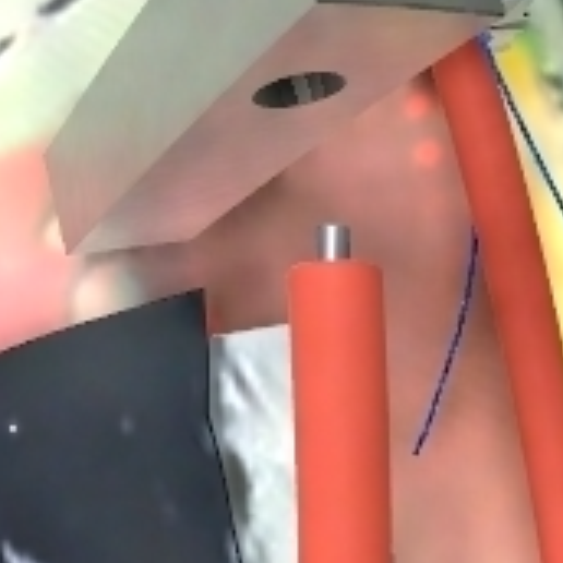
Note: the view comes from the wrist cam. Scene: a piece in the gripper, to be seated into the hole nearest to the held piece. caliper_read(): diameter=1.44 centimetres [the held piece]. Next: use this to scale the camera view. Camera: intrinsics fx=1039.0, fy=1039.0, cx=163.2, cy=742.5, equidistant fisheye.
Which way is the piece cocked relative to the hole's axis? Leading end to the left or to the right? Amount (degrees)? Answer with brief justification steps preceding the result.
Leading end at (332, 226)
50 mm back along its center line: (345, 547)
If it were straight, that would be at (399, 542)
The difference has a component of 54.7 px to the left
At about 6.48 px/mm, that's 54.7 / 6.48 = 8.4 mm
Its tail end leans asin(8.4 / 50) = 10° that way, so its leading end points to the right
Answer: 10° right
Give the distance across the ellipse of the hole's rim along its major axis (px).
95
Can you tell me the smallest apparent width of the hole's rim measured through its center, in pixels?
31
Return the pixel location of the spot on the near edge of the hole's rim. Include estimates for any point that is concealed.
(294, 74)
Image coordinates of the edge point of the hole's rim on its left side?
(252, 101)
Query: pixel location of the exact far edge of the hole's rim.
(303, 105)
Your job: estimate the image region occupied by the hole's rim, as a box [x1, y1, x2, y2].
[252, 71, 345, 108]
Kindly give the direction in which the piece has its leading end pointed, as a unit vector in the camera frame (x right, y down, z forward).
[-0.05, -0.96, -0.28]
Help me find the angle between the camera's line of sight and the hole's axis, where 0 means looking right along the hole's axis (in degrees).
70
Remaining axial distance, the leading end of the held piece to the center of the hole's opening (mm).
24.4 mm
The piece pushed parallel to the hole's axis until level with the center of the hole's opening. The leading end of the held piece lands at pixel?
(295, 83)
